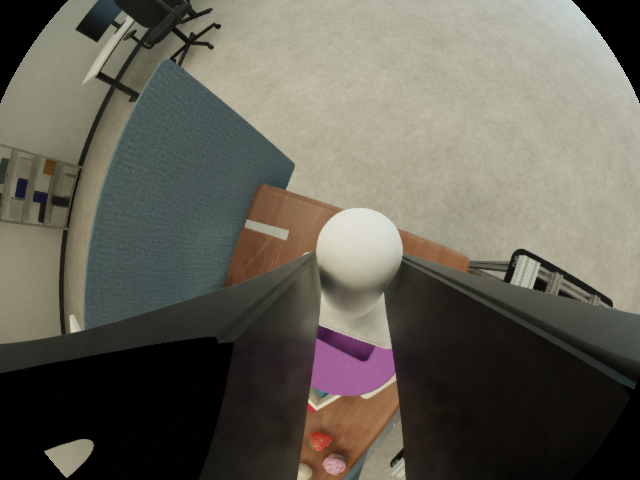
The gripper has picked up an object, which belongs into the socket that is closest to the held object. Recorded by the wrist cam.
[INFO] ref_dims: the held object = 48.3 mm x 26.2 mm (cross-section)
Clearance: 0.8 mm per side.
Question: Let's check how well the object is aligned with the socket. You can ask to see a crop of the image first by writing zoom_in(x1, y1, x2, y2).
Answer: zoom_in(230, 170, 500, 440)
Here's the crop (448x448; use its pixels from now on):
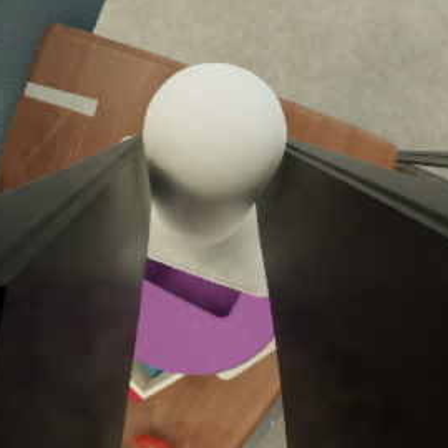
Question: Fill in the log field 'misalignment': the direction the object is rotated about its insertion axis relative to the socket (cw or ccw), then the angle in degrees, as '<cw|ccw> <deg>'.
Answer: ccw 8
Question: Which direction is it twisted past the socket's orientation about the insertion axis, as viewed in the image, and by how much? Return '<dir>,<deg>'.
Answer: counterclockwise,8
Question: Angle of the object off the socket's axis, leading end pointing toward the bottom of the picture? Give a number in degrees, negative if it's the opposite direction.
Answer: -8
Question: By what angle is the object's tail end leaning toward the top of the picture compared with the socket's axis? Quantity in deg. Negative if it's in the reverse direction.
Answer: -8
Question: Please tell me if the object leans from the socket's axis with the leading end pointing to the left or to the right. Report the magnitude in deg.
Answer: 11° left
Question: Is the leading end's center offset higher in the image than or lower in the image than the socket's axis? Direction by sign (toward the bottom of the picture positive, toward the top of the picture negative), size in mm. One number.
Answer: 13.6
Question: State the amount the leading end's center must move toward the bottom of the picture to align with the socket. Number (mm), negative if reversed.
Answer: -13.6
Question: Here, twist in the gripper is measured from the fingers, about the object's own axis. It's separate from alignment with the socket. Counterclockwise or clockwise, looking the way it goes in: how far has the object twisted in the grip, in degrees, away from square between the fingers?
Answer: clockwise, 21 degrees
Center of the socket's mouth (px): (192, 272)
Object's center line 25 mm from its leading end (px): (203, 183)
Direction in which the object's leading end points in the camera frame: [0.04, 0.50, 0.87]
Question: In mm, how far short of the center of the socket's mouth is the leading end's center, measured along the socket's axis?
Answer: Unclear from this far: probably 89 to 110 mm. A closer look would settle it.
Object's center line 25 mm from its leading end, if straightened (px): (177, 167)
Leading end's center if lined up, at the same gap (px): (142, 176)
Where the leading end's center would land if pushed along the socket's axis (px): (222, 297)
